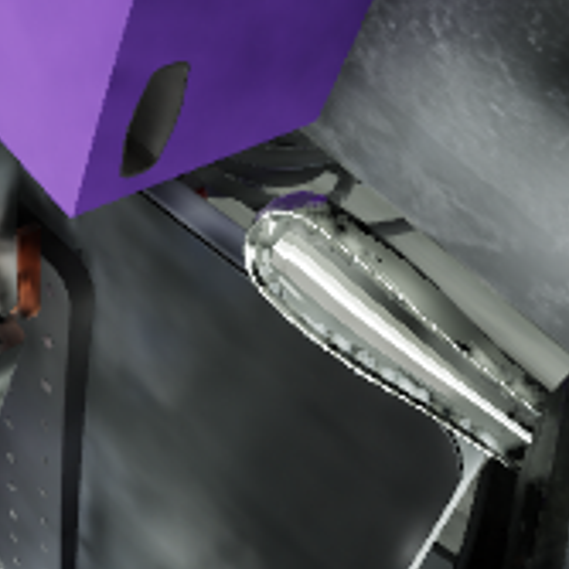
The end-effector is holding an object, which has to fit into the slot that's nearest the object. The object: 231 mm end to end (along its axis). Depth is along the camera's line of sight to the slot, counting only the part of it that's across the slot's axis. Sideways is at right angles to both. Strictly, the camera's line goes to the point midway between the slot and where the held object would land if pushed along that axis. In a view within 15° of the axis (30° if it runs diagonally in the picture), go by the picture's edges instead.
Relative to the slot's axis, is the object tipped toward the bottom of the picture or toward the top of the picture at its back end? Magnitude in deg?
3 degrees up
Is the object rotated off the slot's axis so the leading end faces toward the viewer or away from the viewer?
Toward
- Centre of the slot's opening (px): (153,121)
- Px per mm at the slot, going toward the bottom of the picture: 6.0
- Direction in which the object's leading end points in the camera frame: [-0.77, -0.57, 0.29]
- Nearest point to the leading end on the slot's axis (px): (259,218)
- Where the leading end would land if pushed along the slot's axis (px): (152,121)
